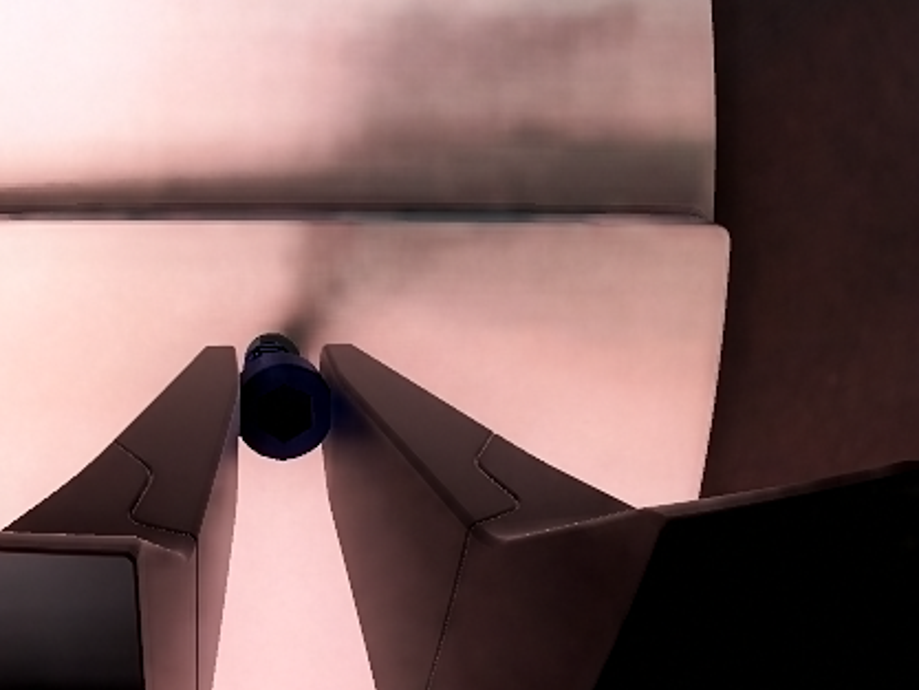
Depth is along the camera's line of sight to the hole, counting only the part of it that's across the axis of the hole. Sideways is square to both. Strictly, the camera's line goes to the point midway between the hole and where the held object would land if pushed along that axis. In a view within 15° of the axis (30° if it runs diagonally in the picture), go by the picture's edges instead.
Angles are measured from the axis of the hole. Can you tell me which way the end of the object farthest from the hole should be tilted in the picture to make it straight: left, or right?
Left

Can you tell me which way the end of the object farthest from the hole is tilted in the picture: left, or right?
Right

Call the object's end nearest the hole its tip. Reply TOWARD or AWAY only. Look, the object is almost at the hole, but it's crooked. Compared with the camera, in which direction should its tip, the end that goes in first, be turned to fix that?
TOWARD

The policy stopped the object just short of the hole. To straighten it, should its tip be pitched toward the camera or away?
Its tip should be pitched toward the camera.
